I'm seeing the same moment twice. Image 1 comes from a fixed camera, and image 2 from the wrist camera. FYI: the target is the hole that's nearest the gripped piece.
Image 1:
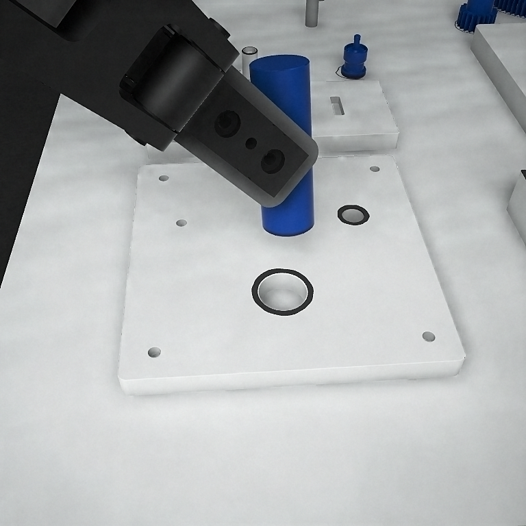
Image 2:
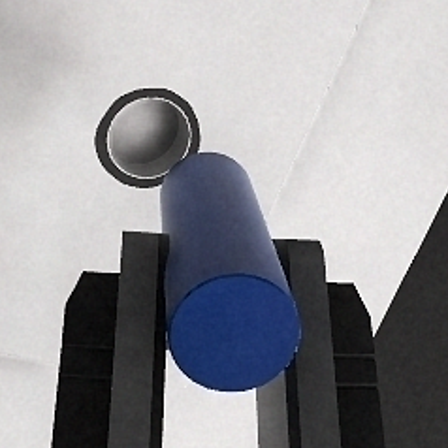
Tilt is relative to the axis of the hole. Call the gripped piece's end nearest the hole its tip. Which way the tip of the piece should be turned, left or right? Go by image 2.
It should be turned to the left.
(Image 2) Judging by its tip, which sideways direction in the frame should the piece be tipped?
Left
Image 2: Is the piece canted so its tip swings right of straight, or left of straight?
Right
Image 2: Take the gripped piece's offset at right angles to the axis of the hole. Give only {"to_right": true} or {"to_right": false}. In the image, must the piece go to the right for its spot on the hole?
{"to_right": false}
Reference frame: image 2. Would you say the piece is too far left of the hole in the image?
No
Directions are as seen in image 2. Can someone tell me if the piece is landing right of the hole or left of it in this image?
It's landing right of it.
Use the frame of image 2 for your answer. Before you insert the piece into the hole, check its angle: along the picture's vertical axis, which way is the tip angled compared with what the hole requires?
Down
